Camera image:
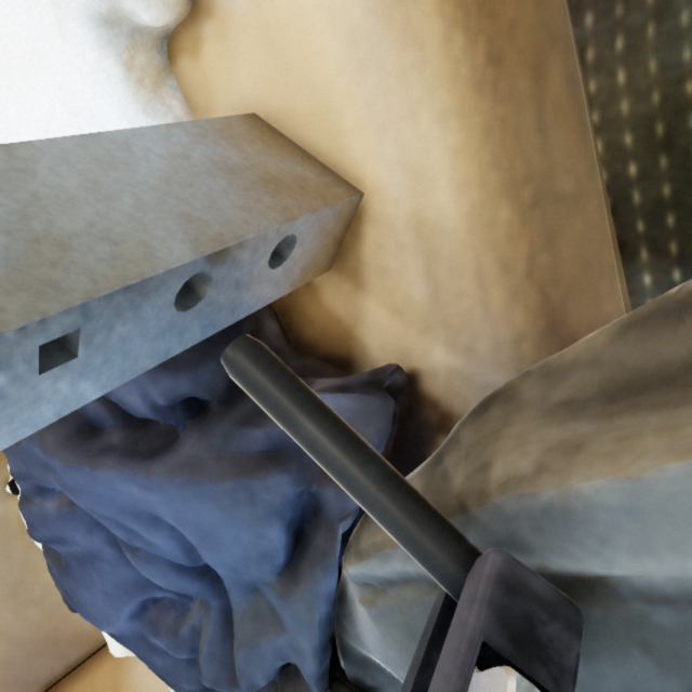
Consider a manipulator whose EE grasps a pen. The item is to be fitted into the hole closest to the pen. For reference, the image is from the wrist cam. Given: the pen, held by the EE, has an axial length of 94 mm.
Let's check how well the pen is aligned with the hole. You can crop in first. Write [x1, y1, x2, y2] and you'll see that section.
[80, 170, 420, 510]
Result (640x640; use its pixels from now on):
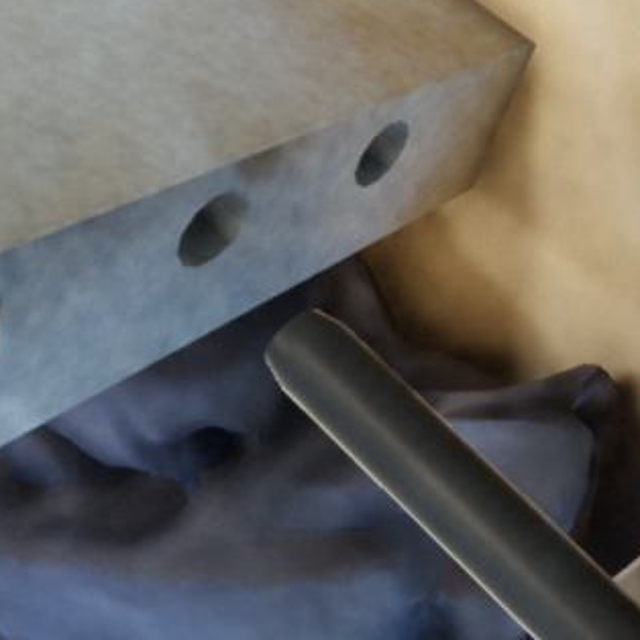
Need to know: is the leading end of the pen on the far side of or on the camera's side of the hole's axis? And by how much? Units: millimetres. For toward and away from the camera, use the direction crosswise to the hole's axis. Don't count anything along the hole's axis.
2.3 mm to the camera's side
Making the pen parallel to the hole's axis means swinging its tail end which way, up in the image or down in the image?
Up
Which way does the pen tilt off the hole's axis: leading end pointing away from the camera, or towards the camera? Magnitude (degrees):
0°
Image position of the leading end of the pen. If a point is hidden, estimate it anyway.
(292, 335)
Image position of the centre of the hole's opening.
(214, 229)
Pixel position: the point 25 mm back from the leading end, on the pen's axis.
(432, 472)
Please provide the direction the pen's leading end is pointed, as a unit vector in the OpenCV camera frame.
[-0.72, -0.66, 0.22]
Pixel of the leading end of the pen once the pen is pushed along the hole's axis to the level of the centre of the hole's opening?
(186, 246)
